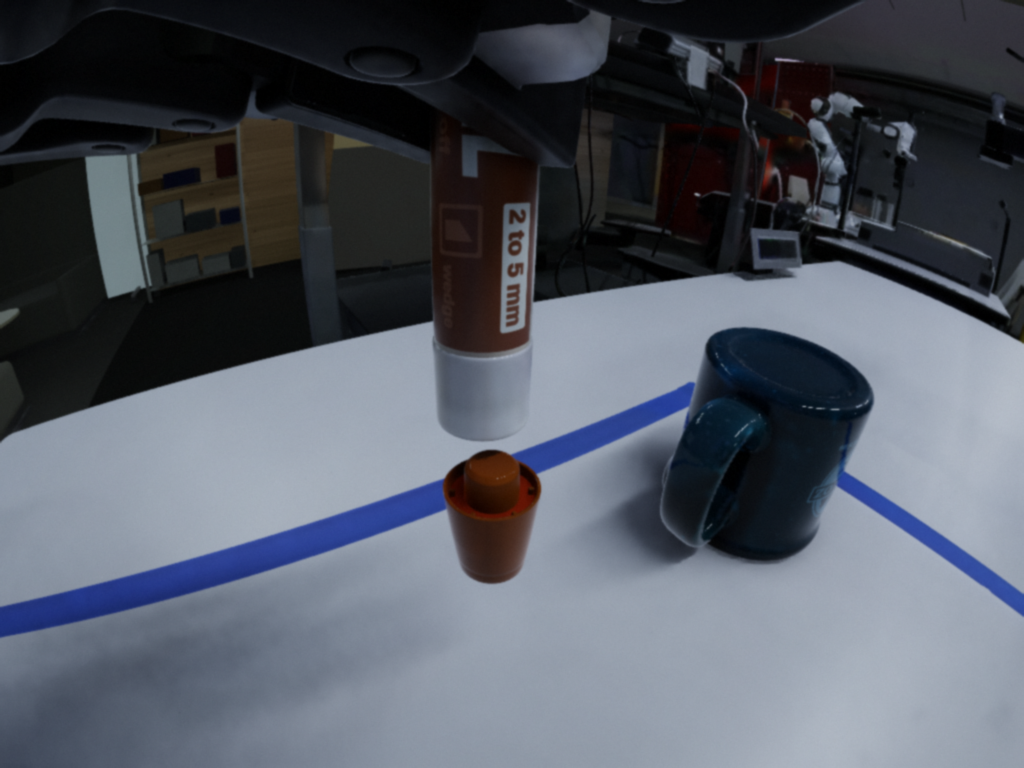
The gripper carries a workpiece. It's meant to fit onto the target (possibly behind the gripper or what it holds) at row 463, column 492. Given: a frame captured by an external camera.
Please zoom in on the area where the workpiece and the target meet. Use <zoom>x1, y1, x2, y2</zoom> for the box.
<zoom>290, 190, 610, 510</zoom>
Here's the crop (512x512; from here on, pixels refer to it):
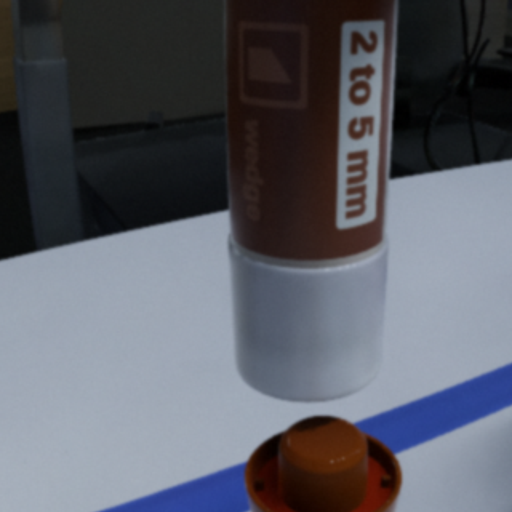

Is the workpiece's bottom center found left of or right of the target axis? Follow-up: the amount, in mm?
2 mm left

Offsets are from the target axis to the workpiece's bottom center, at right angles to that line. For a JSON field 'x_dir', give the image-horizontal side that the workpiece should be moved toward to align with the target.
right
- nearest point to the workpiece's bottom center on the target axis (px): (323, 406)
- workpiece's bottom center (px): (307, 360)
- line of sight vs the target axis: 51°
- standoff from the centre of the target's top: 4 mm

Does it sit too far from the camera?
Yes.
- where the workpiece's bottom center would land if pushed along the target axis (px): (308, 389)
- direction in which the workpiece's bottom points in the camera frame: [-0.03, 0.87, 0.49]
